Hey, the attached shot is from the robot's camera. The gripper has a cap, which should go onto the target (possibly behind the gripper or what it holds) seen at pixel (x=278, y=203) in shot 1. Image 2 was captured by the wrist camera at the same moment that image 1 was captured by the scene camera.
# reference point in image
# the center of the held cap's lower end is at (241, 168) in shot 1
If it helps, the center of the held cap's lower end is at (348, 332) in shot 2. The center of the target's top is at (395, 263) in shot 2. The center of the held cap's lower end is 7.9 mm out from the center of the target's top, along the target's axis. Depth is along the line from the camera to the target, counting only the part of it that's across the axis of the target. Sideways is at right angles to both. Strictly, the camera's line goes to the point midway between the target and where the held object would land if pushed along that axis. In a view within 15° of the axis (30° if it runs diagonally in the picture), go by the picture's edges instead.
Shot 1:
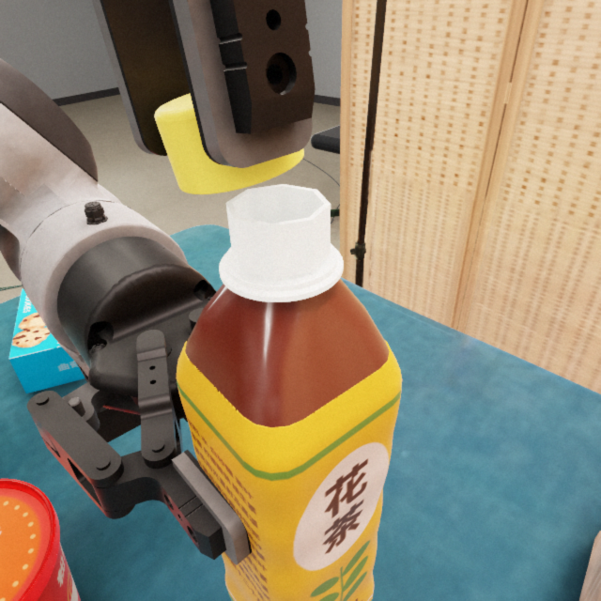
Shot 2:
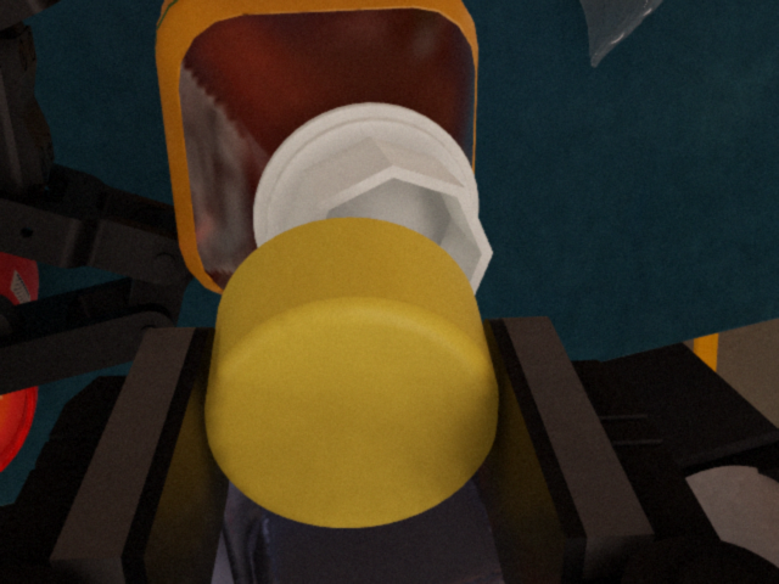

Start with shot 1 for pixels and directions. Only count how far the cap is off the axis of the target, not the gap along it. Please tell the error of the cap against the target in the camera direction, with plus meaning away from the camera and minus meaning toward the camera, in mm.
+3.6 mm
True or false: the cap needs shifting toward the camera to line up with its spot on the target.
True
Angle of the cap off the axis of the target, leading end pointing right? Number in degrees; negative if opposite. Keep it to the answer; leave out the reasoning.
+11.0
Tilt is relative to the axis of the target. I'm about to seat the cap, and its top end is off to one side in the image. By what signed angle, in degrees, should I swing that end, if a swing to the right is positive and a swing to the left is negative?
11.0°
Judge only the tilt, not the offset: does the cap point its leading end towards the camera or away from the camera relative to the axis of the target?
towards
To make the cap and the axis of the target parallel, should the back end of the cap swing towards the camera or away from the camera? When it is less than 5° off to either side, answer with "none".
none
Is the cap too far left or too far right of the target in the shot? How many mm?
Left, 8.1 mm
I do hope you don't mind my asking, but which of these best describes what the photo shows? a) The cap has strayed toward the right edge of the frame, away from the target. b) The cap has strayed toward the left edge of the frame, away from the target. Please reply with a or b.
b
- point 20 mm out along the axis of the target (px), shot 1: (273, 117)
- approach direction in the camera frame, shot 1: [0.03, 0.82, 0.56]
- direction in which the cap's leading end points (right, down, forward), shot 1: [0.22, 0.82, 0.53]
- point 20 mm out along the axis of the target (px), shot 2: (437, 336)
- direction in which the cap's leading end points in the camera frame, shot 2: [-0.07, -0.54, 0.84]
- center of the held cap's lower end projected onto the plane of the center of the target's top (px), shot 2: (337, 303)
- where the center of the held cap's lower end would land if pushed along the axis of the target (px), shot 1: (244, 199)
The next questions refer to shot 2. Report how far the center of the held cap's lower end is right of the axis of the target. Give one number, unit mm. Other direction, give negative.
-8.8
